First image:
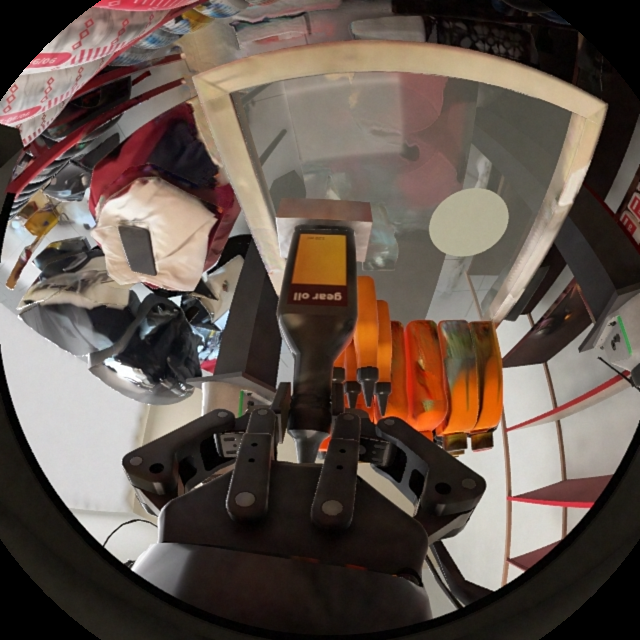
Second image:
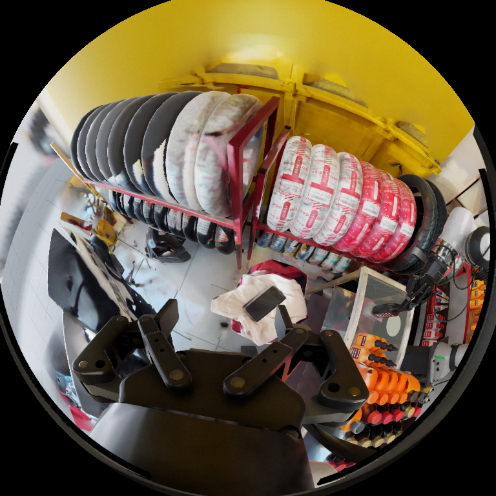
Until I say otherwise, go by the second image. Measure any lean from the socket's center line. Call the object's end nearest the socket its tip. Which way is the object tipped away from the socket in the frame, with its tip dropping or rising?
dropping

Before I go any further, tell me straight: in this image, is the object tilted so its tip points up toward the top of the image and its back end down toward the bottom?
No
